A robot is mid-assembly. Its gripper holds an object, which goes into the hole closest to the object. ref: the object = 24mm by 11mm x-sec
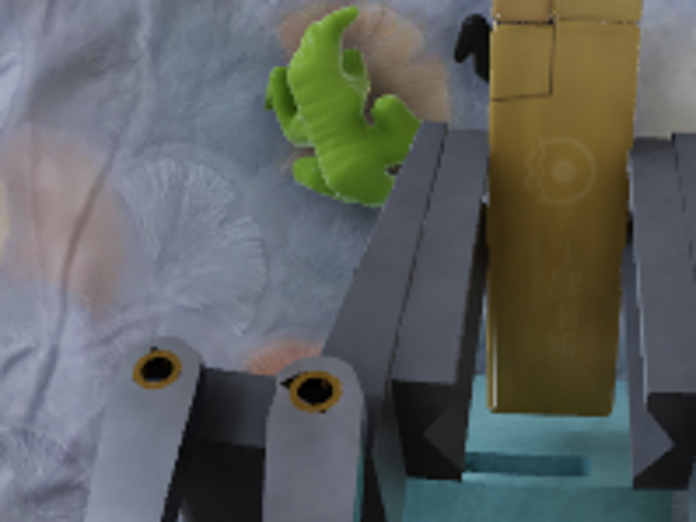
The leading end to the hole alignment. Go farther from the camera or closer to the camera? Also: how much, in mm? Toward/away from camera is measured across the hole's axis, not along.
closer, 15.0 mm
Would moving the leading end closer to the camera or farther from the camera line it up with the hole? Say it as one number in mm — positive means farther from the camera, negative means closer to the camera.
-15.0
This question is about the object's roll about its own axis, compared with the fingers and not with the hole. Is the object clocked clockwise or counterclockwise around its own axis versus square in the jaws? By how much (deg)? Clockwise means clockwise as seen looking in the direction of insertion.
counterclockwise, 1 degree
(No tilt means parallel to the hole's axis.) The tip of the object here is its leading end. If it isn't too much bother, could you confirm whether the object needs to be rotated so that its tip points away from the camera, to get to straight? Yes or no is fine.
No
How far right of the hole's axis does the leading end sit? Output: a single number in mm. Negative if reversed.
5.4
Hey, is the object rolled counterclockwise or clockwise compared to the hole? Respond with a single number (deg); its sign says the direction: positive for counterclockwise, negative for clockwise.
4
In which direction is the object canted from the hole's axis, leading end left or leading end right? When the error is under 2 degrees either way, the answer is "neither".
neither
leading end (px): (550, 403)
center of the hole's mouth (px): (520, 464)
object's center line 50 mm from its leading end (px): (559, 160)
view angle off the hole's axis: 72 degrees
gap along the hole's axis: 8.0 mm
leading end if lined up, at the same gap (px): (520, 422)
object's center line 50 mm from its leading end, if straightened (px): (555, 146)
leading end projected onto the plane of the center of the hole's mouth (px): (549, 441)
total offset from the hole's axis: 16.0 mm
